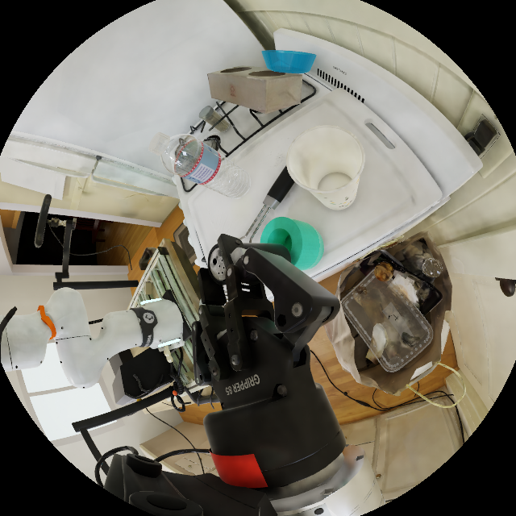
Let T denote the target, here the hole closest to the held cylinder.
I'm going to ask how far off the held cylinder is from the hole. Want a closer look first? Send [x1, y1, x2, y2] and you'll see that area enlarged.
[170, 190, 310, 330]
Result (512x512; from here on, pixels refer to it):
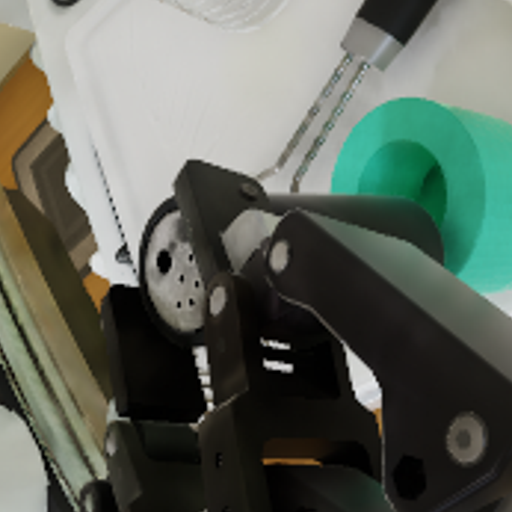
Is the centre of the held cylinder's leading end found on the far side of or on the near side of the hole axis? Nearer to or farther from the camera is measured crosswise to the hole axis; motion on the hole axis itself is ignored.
near side
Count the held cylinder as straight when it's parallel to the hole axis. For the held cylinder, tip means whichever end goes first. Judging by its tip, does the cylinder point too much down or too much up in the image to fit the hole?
up
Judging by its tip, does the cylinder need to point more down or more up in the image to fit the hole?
down
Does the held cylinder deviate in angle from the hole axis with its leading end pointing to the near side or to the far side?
far side
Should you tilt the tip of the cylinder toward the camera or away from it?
toward
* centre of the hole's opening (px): (399, 199)
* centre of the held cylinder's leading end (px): (394, 255)
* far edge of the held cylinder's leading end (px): (347, 252)
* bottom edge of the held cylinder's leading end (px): (393, 314)
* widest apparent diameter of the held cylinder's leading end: 119 px
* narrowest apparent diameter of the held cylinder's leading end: 99 px
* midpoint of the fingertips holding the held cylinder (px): (174, 239)
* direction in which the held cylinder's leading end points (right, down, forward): [0.63, -0.04, 0.77]
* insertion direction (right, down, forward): [0.73, 0.00, 0.68]
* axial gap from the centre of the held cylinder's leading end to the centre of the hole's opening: 6.1 mm
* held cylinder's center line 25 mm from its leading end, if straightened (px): (342, 255)
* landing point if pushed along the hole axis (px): (406, 254)
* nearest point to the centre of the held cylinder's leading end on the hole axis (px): (387, 198)
